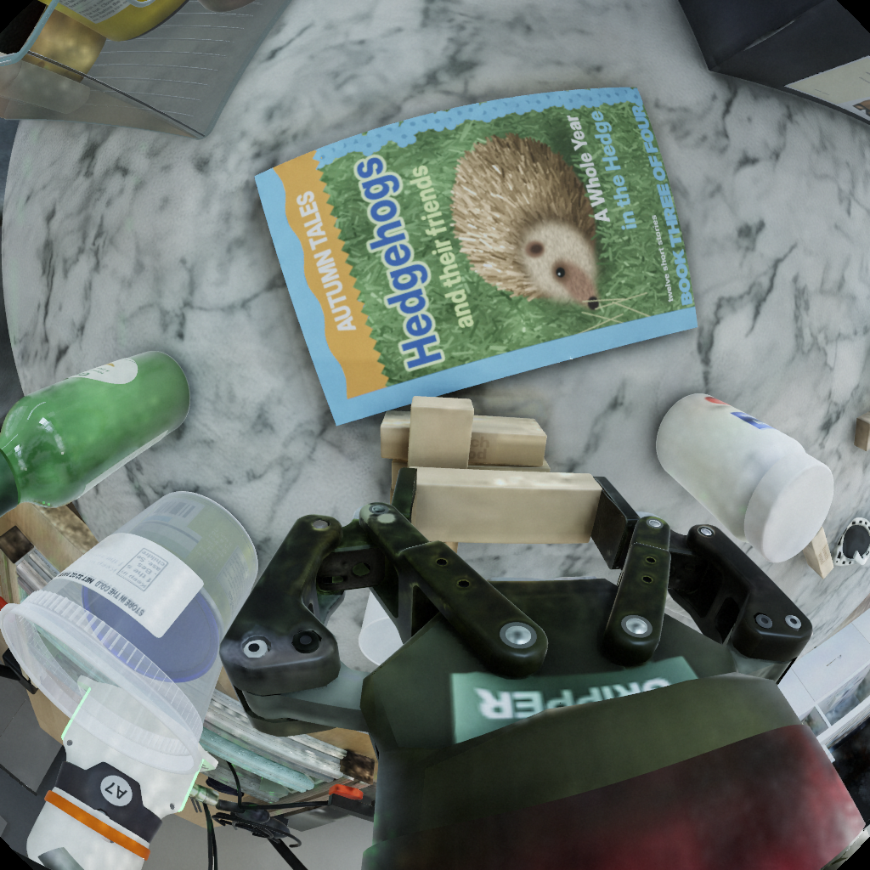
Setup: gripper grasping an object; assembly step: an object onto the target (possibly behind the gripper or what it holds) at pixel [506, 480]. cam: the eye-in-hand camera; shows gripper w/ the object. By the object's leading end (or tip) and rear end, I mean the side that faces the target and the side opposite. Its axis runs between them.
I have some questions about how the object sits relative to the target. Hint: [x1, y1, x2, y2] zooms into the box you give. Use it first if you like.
[370, 350, 680, 660]
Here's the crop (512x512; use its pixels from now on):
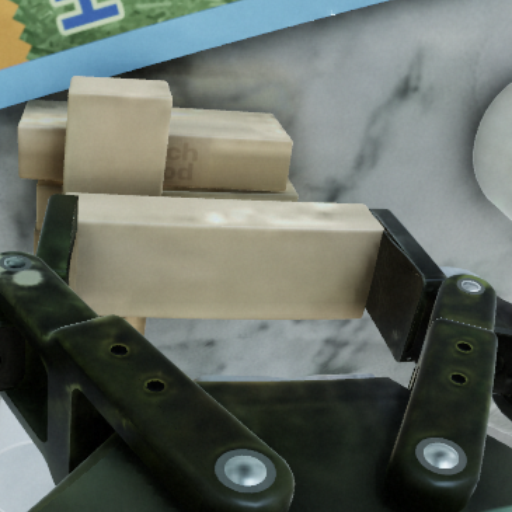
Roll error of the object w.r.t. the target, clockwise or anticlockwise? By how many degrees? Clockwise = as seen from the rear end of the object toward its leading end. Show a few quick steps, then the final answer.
Across its leading end, its midline runs from (63, 237) to (355, 247)
Matched to the target, that would run from (63, 238) to (355, 246)
So it's rolled about 0°
Final answer: 0°
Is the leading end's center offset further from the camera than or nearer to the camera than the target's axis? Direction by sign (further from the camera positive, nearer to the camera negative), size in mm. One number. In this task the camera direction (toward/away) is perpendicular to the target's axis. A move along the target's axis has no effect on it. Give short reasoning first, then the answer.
Leading end at (214, 244), target at (225, 215)
Gap along the axis ≈ 23.3 mm
Pushed straight on, it lands at (203, 203)
Its miss has a component of 18.8 px nearer to the camera
Scale that way ≈ 3.14 px/mm
Offset = 18.8 / 3.14 = 6.0 mm
Final answer: -6.0
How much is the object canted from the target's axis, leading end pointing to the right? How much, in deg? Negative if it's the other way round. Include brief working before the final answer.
Leading end at (214, 244)
10 mm back along its center line: (220, 264)
If it were straight, that would be at (220, 264)
The difference has a component of 0.0 px to the left
At about 4.24 px/mm, that's 0.0 / 4.24 = 0.0 mm
Its rear end leans asin(0.0 / 10) = 0° that way
Final answer: 0
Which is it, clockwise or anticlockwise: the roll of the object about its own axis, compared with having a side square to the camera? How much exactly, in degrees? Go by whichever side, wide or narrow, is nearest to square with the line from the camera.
clockwise, 21°
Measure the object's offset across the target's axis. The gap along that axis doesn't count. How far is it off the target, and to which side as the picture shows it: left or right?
5.0 mm to the left
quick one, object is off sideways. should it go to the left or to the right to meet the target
to the right
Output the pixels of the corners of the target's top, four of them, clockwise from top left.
(153, 189), (300, 194), (292, 240), (150, 236)
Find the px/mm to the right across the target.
3.5
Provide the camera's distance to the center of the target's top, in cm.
19.2 cm
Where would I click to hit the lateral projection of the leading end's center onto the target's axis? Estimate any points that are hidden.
(239, 257)
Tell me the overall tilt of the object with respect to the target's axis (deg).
1°
